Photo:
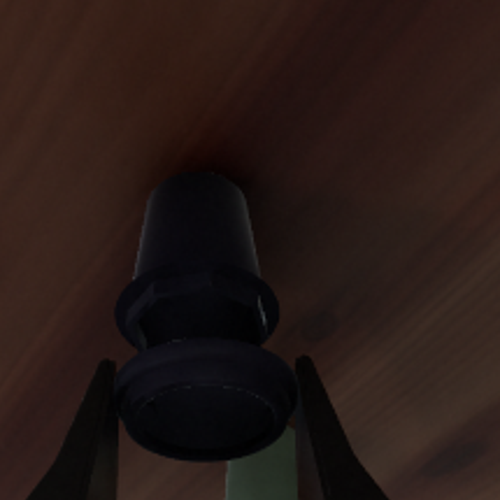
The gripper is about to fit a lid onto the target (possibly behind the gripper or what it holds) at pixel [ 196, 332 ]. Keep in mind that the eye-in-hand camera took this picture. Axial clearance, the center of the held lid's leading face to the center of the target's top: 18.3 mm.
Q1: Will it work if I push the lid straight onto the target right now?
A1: No. Tilt the lid's tail end 3° toward the viewer, pivoting on its leading end. Shift the lid 0.17 cm to the left and 0.51 cm away from the viewer. Then guide it straight on.
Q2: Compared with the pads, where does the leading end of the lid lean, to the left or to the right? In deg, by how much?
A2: 0°
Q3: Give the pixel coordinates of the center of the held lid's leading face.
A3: [205, 390]
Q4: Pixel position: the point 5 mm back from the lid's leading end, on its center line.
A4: [205, 413]
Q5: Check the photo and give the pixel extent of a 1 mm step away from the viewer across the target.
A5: 2.9
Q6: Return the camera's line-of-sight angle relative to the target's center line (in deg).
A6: 52
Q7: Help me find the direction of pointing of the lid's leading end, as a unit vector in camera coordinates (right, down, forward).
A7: [-0.02, -0.73, 0.69]
